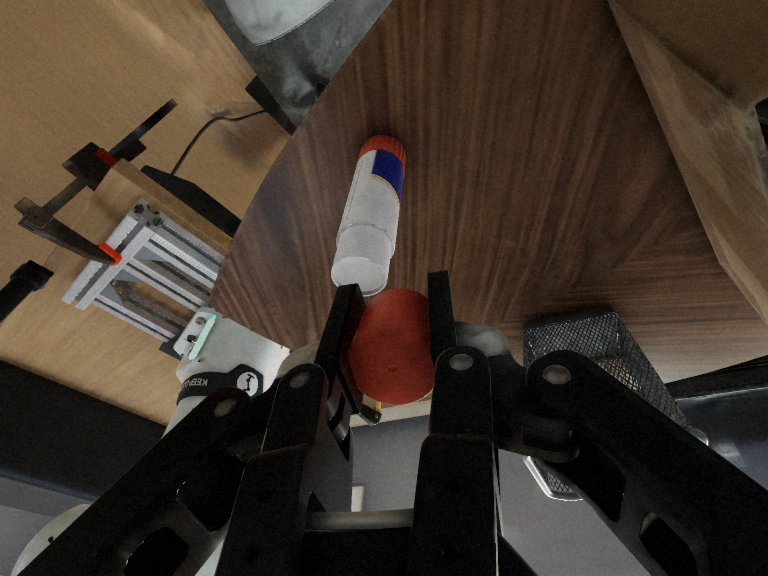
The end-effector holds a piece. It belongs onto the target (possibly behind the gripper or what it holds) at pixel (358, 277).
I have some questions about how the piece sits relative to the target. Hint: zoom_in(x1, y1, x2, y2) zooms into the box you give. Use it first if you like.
zoom_in(240, 190, 540, 490)
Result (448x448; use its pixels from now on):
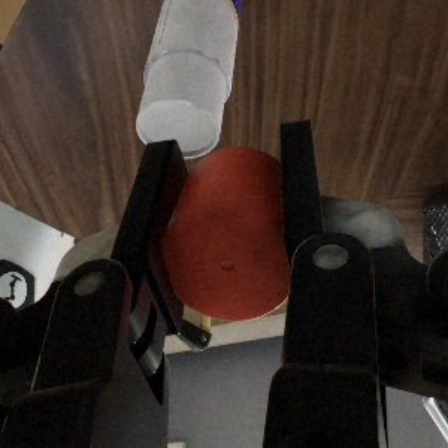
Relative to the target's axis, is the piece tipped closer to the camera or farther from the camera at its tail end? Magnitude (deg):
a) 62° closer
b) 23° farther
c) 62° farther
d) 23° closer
d
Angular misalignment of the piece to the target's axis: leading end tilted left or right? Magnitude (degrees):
5° right
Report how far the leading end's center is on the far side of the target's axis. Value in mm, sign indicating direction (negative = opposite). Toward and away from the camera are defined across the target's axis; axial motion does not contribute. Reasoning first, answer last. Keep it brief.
Leading end at (241, 200), target at (177, 130)
Gap along the axis ≈ 27.8 mm
Pushed straight on, it lands at (248, 115)
Its miss has a component of 24.9 px closer to the camera
Scale that way ≈ 2.65 px/mm
Offset = 24.9 / 2.65 = 9.4 mm
So: -9.4
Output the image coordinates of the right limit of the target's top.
(220, 136)
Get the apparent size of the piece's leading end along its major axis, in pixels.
118
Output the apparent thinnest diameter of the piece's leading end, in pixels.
103
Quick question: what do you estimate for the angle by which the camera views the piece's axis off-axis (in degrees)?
29
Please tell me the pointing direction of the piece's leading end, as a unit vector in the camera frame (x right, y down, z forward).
[0.14, -0.39, 0.91]
